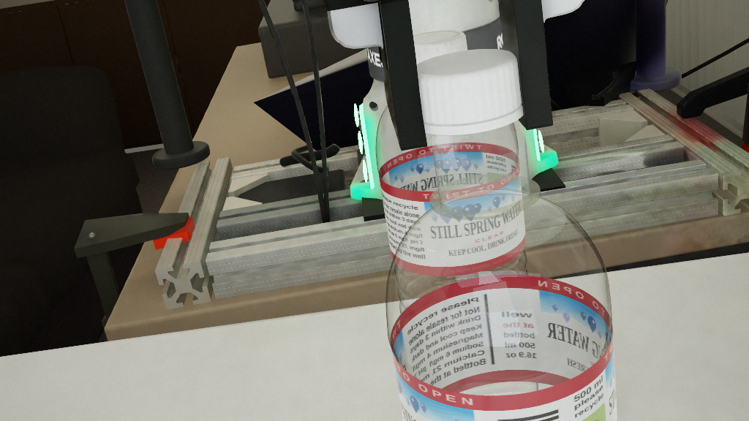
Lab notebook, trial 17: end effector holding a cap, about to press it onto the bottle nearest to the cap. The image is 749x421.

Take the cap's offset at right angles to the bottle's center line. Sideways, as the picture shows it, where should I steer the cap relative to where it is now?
Further right

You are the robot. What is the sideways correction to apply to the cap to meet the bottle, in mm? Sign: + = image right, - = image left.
+2 mm

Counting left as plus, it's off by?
2 mm
